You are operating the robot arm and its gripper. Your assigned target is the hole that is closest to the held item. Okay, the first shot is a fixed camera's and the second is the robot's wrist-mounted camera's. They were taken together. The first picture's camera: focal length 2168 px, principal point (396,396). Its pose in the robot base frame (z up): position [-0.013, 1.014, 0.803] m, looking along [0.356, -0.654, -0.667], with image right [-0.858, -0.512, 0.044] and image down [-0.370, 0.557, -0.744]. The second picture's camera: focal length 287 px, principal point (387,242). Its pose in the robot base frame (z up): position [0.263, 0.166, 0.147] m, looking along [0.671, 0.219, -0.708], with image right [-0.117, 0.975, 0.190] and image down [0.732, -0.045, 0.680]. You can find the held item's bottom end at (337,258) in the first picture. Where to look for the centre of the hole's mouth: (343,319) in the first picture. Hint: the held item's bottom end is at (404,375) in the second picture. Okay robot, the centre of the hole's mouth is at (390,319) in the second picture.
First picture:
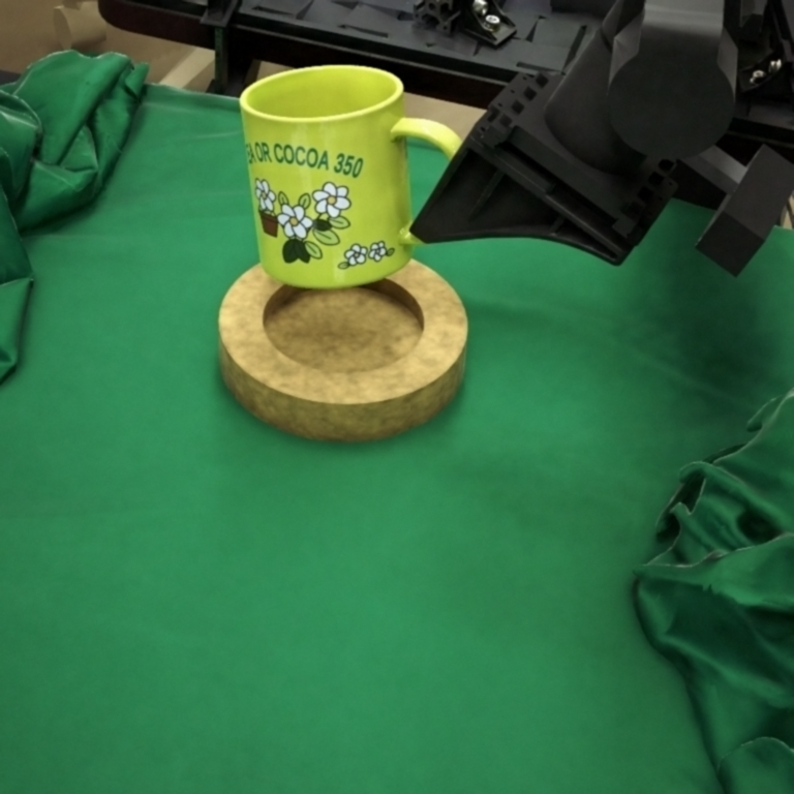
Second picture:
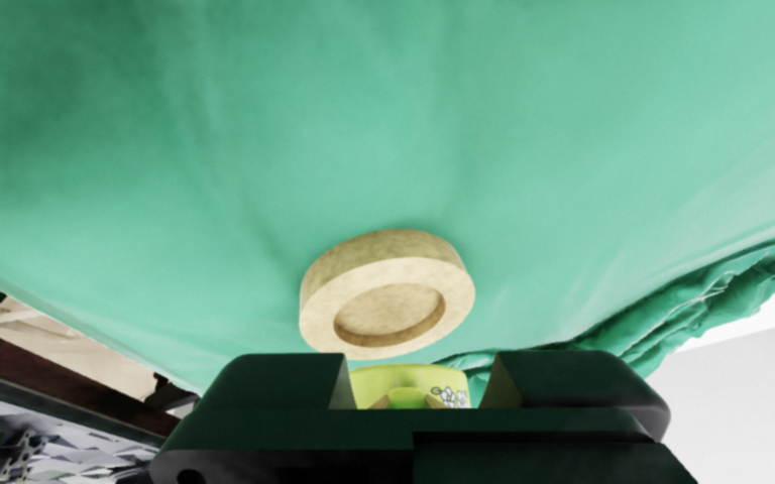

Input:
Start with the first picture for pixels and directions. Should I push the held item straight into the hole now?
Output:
No. Swing the held item's back end 7 degrees to the right and 15 degrees toward the viewer, pivoting on its leading end. Shift the held item 4.3 mm to the right. Then push it straight in.
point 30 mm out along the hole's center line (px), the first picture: (345,277)
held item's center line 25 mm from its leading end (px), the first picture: (333,216)
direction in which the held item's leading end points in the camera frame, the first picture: [0.08, 0.89, 0.46]
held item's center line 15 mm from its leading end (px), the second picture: (404,399)
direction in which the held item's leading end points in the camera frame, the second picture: [0.00, -0.83, 0.56]
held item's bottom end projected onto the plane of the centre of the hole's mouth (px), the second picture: (391,321)
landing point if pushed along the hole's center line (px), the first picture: (335,318)
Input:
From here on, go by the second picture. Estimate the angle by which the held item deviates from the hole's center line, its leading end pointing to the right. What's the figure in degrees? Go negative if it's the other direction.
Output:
12
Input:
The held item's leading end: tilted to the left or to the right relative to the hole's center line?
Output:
right
